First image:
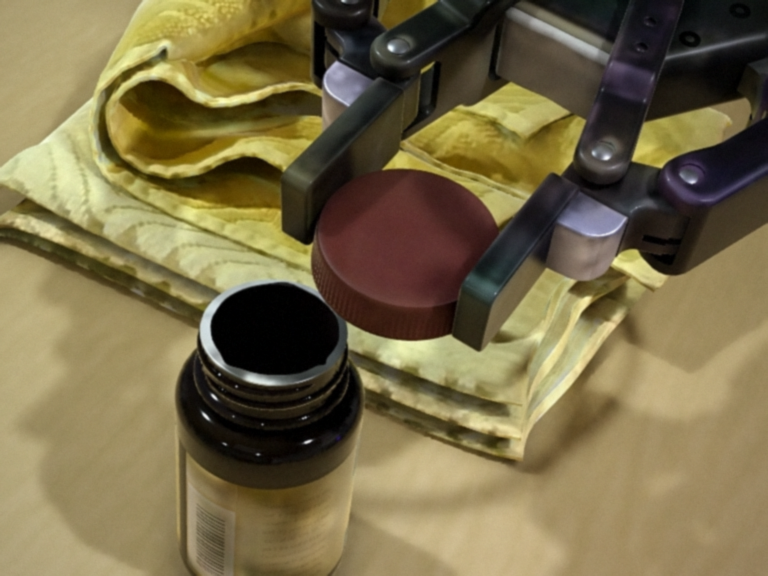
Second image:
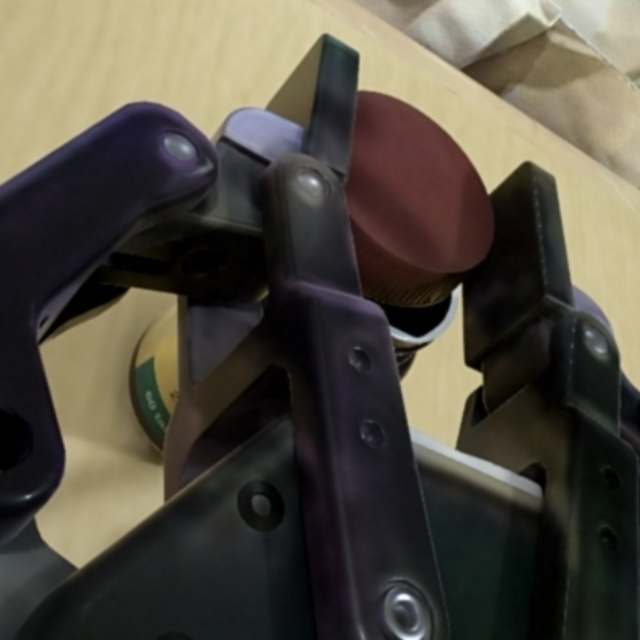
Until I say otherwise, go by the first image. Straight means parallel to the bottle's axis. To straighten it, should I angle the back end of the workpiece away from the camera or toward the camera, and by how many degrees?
Away from the camera, 7.8 degrees
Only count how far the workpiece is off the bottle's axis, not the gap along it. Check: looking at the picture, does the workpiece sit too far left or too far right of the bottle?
Too far right
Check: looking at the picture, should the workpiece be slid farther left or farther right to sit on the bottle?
Farther left
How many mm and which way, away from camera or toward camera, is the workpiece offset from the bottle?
1.4 mm toward the camera.
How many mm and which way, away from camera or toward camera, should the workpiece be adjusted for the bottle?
1.4 mm away from the camera.
